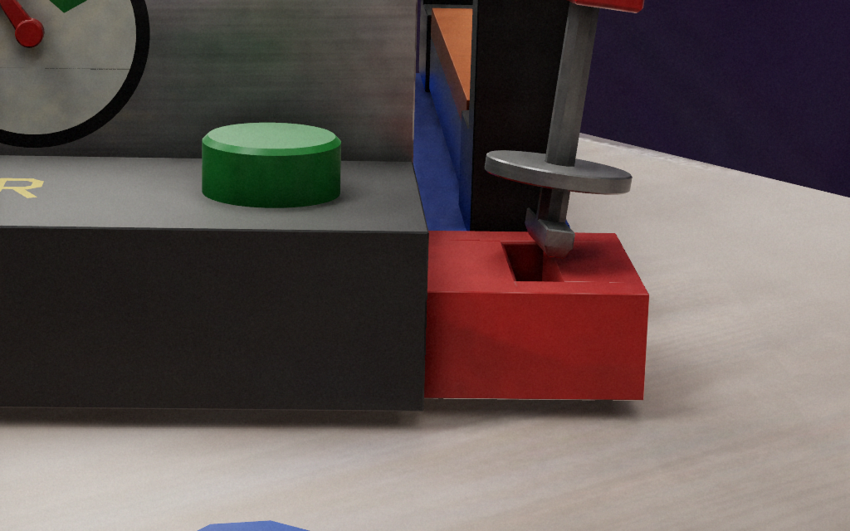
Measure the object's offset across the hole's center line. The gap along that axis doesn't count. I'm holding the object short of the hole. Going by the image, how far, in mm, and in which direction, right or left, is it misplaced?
2.6 mm, right

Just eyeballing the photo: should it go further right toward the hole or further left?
It should go further left.

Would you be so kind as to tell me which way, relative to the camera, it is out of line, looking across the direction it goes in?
Away from the camera

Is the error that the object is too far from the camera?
Yes

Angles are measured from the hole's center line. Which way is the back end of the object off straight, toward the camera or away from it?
Away from the camera, by 6°.

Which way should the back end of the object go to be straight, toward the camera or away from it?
Toward the camera, by 6°.

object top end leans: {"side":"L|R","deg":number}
{"side":"R","deg":6}

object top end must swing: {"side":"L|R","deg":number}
{"side":"L","deg":6}
